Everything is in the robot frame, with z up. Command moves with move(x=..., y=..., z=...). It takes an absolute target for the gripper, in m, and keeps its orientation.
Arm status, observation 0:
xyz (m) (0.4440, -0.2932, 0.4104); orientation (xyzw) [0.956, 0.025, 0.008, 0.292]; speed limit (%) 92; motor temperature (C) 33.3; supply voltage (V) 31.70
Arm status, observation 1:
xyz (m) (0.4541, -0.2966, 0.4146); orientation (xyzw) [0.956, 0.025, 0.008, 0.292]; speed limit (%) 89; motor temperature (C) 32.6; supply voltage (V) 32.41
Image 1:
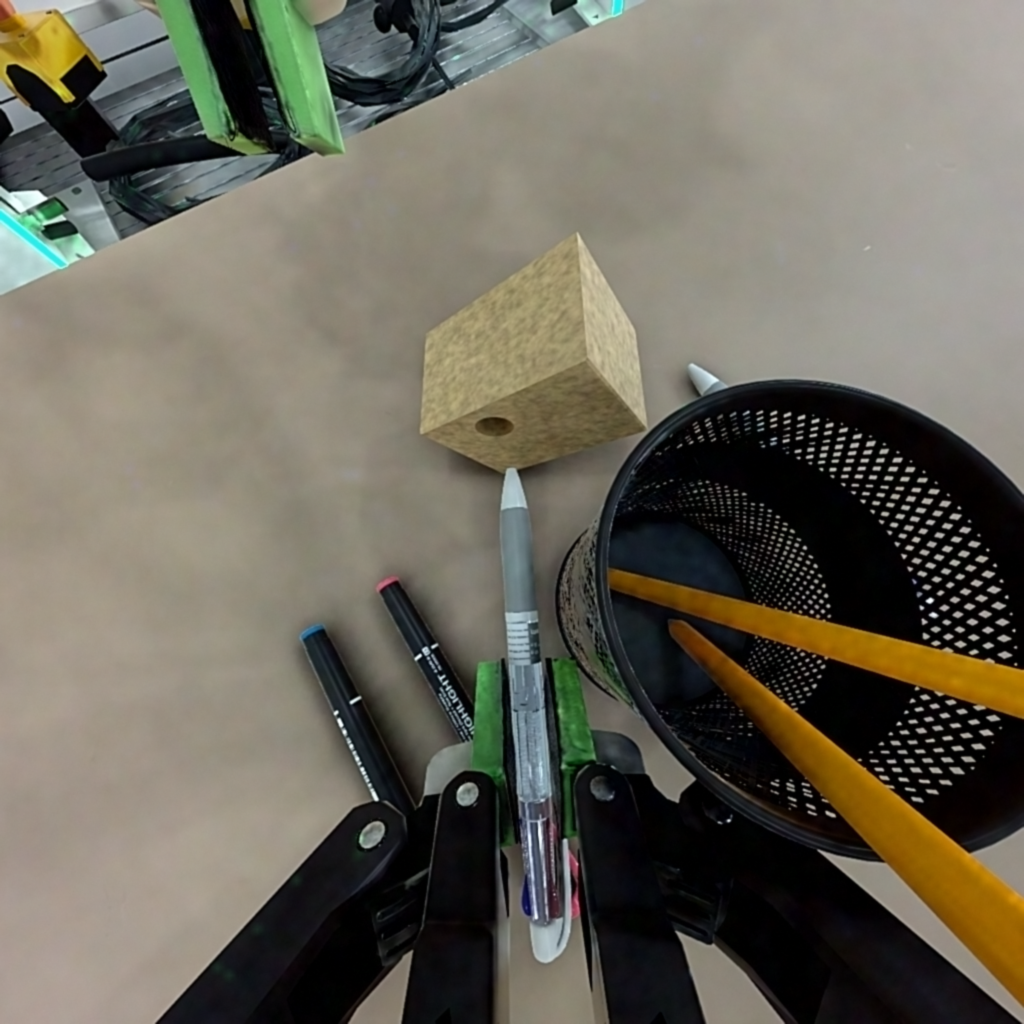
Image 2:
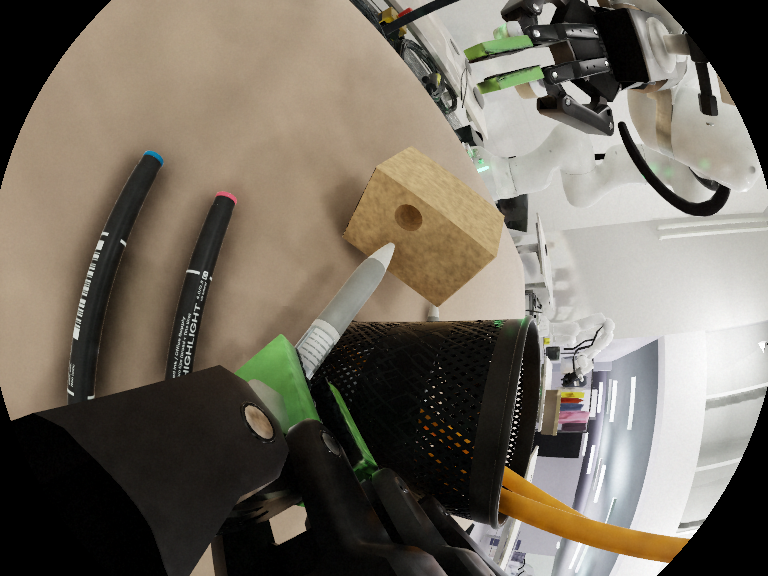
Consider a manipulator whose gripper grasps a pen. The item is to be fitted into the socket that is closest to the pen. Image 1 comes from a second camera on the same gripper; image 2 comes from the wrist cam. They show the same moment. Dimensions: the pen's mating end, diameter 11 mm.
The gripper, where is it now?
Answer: (0.4541, -0.2966, 0.4146)

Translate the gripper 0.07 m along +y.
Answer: move(x=0.4541, y=-0.2266, z=0.4146)

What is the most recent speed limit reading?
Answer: 89%
